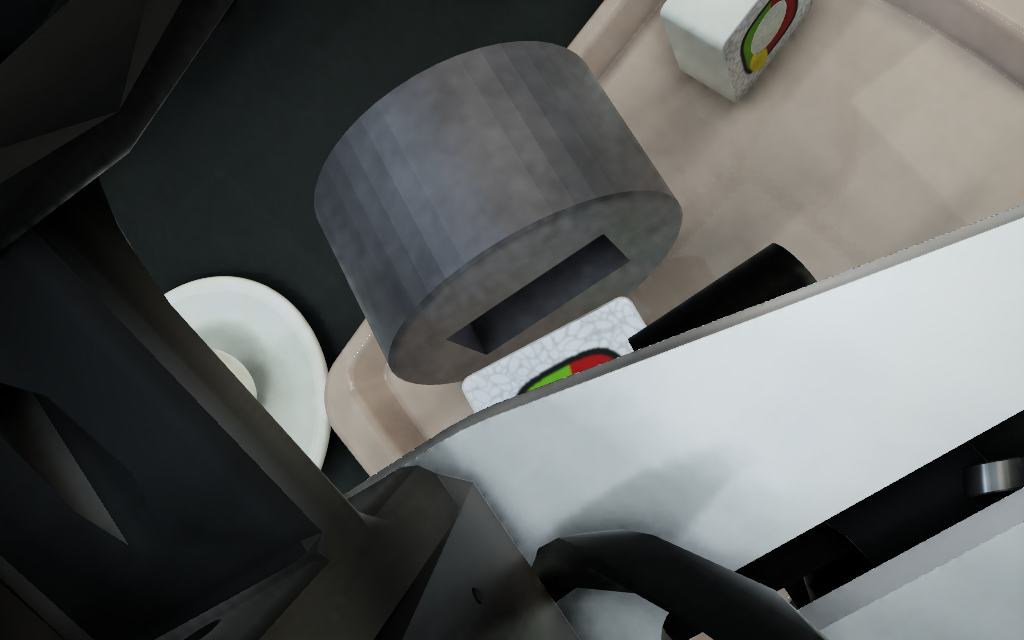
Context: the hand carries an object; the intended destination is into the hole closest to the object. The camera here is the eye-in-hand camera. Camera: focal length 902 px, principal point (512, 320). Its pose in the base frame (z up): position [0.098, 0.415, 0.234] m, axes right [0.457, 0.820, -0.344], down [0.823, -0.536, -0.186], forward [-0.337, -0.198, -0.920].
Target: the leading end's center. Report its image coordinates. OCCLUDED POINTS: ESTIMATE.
(546, 350)

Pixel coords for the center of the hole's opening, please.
(540, 298)

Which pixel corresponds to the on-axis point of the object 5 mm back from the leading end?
(557, 371)

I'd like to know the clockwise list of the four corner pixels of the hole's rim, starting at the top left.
(445, 339), (603, 233), (630, 260), (486, 354)

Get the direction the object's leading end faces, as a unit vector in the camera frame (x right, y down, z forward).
[-0.46, -0.83, 0.32]

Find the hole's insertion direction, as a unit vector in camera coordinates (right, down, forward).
[-0.46, -0.82, 0.34]

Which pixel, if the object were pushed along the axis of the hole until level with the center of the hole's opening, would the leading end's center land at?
(522, 309)

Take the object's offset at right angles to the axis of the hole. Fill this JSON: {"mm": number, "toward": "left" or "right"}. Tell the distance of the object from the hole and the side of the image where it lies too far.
{"mm": 4, "toward": "left"}

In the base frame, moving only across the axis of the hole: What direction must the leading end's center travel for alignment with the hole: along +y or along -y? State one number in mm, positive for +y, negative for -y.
4

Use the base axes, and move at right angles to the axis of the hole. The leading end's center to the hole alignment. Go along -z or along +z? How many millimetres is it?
1 mm -z

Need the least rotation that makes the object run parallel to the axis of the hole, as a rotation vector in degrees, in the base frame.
[0, -1, 0]

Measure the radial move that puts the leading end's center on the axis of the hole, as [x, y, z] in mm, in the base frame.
[0.0, 4.3, -0.6]

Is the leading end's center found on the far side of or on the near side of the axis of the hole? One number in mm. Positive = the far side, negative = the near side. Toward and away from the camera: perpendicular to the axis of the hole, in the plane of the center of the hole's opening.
0

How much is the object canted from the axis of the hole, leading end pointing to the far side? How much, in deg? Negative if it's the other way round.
-0.7

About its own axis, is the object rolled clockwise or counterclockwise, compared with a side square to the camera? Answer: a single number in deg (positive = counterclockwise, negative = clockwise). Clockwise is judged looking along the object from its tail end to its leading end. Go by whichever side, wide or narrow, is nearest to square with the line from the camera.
-3.6

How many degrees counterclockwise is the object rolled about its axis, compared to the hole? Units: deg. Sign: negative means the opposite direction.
-15.7

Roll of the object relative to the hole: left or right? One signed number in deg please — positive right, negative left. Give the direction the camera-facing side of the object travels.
15.7

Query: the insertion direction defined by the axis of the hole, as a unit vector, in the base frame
[-1.00, 0.00, 0.00]

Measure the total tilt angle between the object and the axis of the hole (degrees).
0.7
